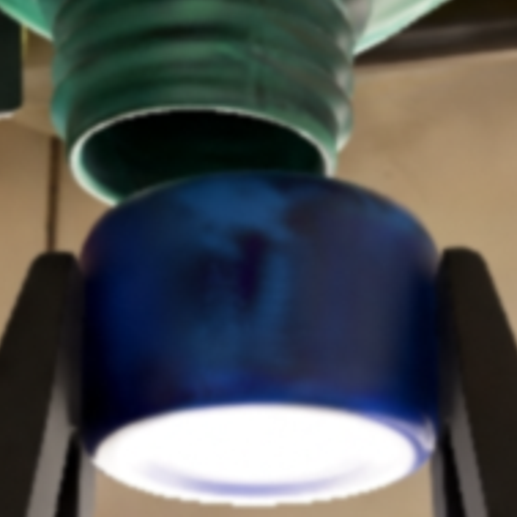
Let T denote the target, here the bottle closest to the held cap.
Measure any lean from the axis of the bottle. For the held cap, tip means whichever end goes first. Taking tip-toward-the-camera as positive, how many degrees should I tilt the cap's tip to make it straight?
5 degrees
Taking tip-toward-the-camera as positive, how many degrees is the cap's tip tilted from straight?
-5 degrees
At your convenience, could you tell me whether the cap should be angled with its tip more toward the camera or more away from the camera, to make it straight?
Toward
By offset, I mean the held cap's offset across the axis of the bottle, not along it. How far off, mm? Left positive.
-5.9 mm
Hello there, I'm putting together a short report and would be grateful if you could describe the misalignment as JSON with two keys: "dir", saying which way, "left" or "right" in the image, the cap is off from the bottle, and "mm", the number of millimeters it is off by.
{"dir": "right", "mm": 5.9}
